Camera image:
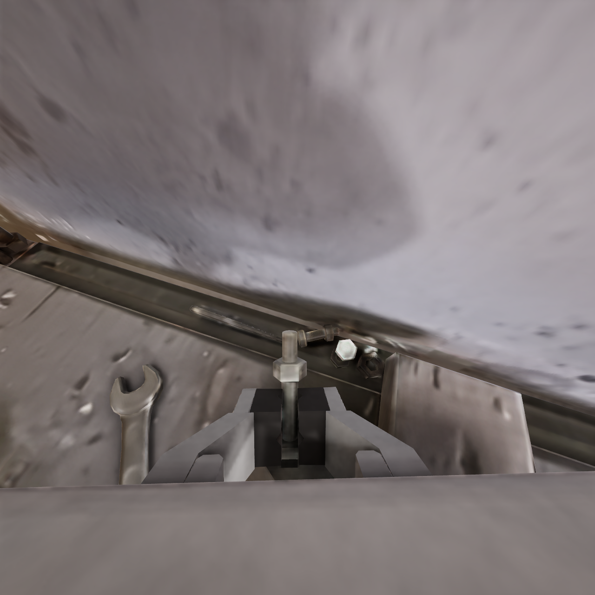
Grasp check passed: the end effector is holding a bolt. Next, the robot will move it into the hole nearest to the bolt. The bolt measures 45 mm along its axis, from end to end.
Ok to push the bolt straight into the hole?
No. Tilt the bolt's tail end 4 degrees to the far side, pivoting on its leading end. Then slide it straight in.
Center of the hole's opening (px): (289, 456)
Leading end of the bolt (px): (289, 449)
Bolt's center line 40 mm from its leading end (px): (289, 343)
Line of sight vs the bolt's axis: 54 degrees
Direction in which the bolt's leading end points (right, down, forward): [0.00, 1.00, 0.03]
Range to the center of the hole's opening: 10.2 cm
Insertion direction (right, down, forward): [0.00, 1.00, -0.03]
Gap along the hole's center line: 3 mm
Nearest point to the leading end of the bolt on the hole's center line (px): (289, 449)
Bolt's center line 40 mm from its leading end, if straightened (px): (289, 342)
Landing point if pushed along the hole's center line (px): (289, 456)
